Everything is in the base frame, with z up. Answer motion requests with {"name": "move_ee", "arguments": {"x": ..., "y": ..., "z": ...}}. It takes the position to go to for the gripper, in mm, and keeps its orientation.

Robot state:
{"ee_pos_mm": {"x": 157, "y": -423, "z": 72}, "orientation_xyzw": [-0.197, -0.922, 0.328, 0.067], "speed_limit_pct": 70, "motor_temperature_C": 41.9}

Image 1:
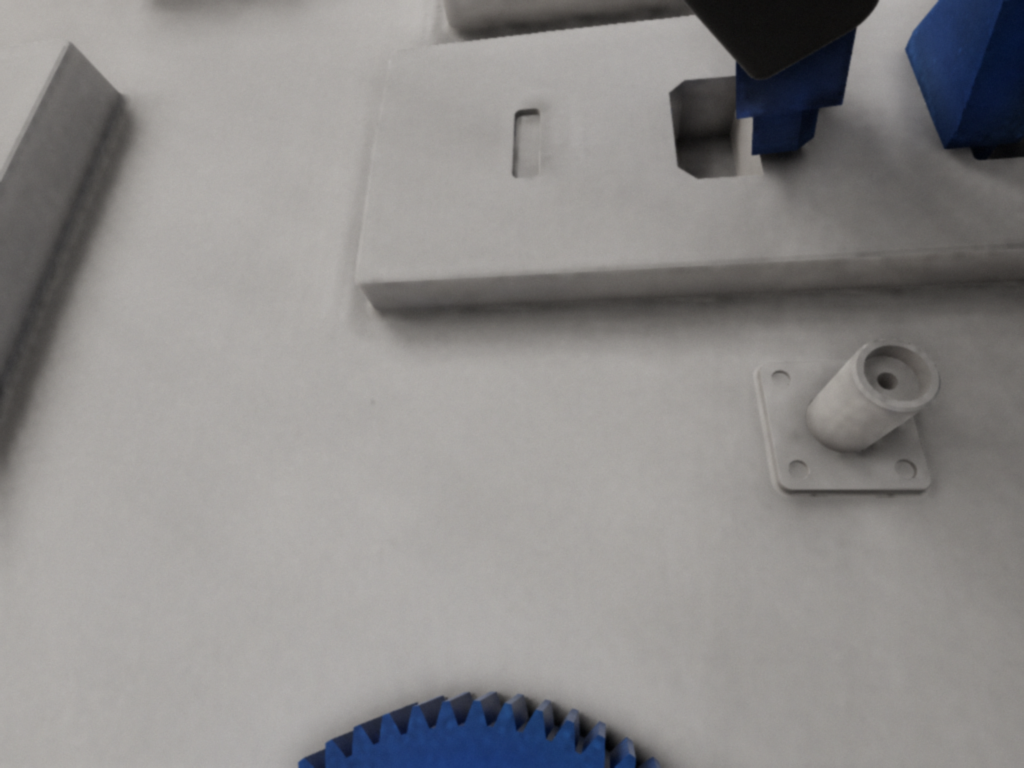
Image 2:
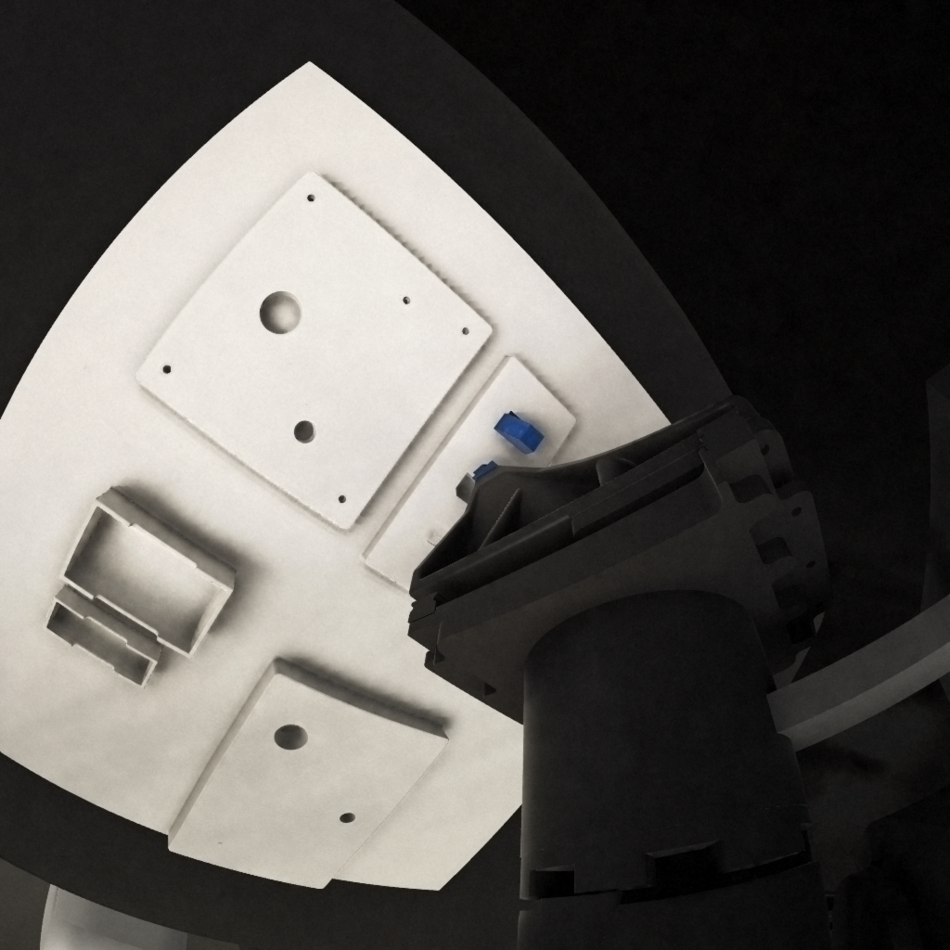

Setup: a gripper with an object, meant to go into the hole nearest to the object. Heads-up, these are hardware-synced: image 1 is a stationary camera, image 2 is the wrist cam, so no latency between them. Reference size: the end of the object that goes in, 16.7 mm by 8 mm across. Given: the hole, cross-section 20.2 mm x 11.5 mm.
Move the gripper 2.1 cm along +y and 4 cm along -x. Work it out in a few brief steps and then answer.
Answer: Now at {"x": 157, "y": -423, "z": 72}
Move by {"x": -40, "y": 21, "z": 0}
x: 157 - 40 = 117
y: -423 + 21 = -402
z: 72 + 0 = 72
Final answer: {"name": "move_ee", "arguments": {"x": 117, "y": -402, "z": 72}}
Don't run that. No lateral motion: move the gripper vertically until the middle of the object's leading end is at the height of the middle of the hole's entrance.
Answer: {"name": "move_ee", "arguments": {"x": 157, "y": -423, "z": 70}}
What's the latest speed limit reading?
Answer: 70%
